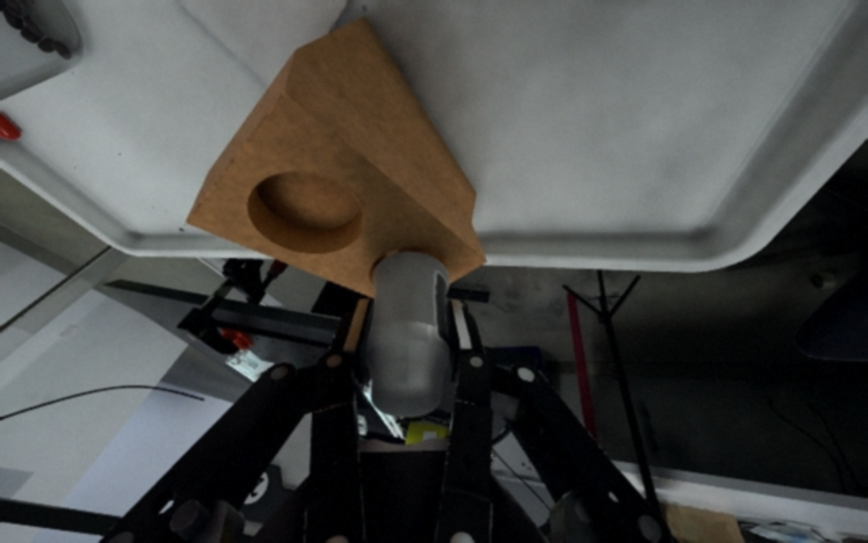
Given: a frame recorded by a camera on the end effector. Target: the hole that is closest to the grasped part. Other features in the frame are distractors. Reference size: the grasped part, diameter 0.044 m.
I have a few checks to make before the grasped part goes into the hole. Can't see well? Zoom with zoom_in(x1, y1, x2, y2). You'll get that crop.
zoom_in(290, 190, 560, 460)
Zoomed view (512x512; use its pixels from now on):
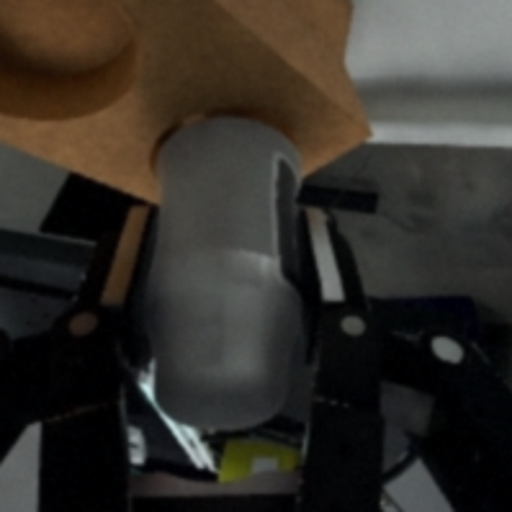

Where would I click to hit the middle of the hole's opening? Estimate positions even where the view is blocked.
(224, 157)

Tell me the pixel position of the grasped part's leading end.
(229, 170)

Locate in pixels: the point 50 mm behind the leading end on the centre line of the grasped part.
(223, 321)

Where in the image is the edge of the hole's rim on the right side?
(296, 143)

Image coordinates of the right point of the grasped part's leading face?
(301, 165)

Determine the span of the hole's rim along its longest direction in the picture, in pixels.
148 px

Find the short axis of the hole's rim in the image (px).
88 px

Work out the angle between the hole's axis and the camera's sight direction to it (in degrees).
54°

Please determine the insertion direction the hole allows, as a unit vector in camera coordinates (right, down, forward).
[-0.20, -0.79, 0.58]

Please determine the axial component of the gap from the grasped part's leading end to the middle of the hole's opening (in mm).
7.1 mm

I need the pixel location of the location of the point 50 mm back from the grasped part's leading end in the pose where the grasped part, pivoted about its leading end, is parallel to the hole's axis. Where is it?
(259, 331)

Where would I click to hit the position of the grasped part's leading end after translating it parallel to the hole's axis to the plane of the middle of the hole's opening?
(226, 152)

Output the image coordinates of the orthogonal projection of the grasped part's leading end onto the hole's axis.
(227, 175)

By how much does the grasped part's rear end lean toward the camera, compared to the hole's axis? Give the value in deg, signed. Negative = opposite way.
+10

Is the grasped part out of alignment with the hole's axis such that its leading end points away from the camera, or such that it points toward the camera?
Away

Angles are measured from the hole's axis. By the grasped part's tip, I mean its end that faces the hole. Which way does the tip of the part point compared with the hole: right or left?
Right

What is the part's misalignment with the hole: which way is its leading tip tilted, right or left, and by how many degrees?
Right, 9 degrees

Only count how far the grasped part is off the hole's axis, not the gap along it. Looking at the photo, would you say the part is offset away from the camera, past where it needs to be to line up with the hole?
No

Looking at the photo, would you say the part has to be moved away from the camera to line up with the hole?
Yes
